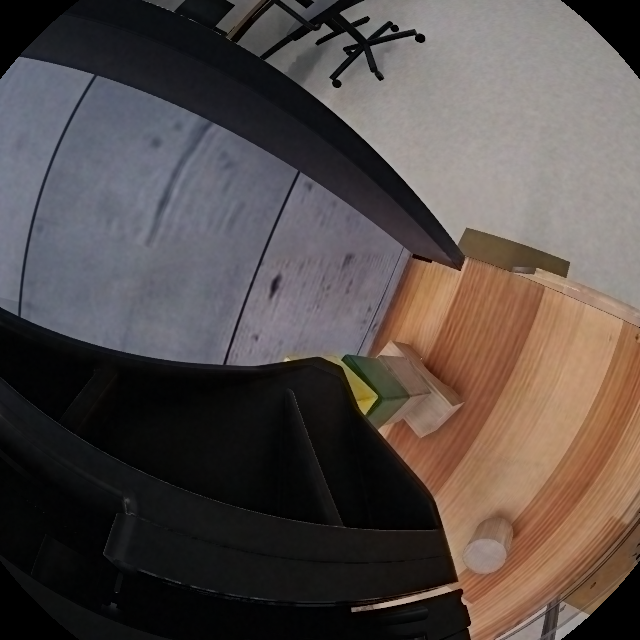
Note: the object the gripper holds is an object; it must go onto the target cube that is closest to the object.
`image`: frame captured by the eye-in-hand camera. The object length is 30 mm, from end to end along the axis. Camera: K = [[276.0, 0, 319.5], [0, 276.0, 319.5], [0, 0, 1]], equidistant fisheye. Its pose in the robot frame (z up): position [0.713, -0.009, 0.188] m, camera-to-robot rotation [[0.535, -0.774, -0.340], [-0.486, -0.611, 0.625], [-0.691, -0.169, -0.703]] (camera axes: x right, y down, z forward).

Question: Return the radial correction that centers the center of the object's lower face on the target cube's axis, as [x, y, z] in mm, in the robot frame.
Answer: [0.4, 0.4, 0.0]
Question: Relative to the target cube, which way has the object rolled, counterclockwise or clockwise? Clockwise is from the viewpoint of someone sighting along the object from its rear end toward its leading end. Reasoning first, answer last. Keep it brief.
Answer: Across its leading end, its midline runs from (321, 377) to (362, 420)
Matched to the target cube, that would run from (323, 375) to (359, 422)
So it's rolled about 7° counterclockwise
Answer: Counterclockwise
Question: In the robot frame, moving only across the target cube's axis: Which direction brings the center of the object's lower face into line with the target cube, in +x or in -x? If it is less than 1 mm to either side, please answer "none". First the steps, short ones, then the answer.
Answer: Move down in the image ≈ -0.6 mm, along [-0.62, -0.79, 0.00]
Move away from the camera ≈ -0.1 mm, along [-0.79, 0.62, 0.00]
x: -0.6 × -0.62 + -0.1 × -0.79 = 0.5 mm
Answer: none
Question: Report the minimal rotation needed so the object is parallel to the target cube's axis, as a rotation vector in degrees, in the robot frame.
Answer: [-4, 3, 0]
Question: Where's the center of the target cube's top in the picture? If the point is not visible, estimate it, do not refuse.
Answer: (344, 396)
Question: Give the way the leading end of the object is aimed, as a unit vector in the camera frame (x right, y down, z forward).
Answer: [0.68, 0.09, 0.73]
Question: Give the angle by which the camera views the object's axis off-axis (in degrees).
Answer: 40°
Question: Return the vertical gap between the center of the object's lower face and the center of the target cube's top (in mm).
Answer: 2.9 mm
